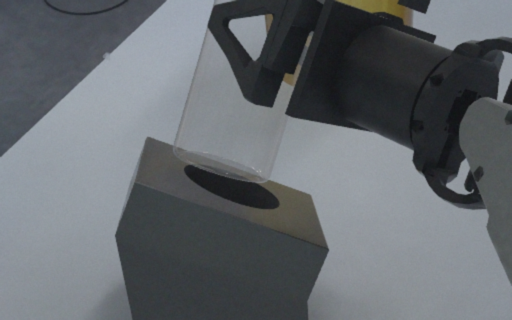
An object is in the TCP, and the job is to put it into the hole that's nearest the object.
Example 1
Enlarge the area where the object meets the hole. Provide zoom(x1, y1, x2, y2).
zoom(90, 0, 370, 280)
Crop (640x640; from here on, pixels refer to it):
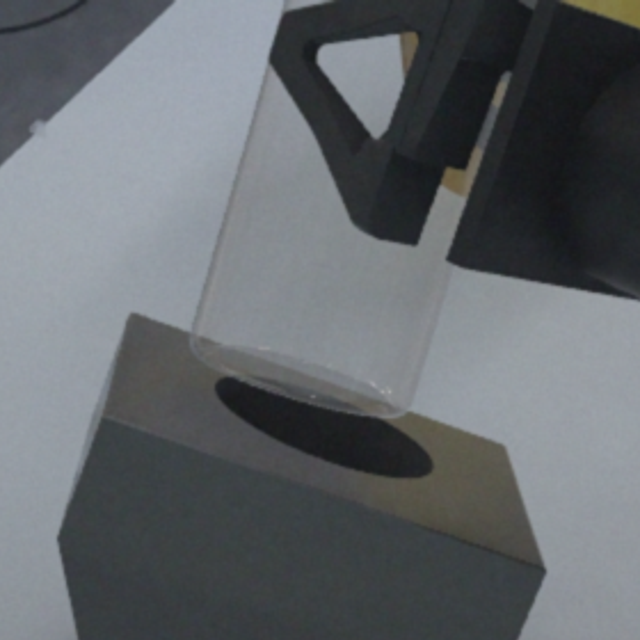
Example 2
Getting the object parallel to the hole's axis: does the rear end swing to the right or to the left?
right
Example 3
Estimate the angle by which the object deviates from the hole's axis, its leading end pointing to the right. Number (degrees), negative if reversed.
5
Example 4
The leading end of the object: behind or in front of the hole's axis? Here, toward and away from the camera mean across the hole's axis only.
in front
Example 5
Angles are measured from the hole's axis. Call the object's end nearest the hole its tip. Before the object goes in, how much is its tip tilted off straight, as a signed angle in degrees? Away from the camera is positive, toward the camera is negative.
-5°
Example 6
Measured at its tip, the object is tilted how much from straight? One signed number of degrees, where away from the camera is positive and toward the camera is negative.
-5°
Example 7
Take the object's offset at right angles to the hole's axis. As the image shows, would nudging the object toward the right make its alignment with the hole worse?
No
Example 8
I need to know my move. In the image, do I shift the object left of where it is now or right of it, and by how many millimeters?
Right of it, 12 mm
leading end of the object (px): (298, 381)
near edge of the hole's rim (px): (313, 456)
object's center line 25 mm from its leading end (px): (323, 296)
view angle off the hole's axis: 75°
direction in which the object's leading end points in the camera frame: [-0.29, 0.95, 0.15]
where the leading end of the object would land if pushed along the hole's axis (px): (284, 417)
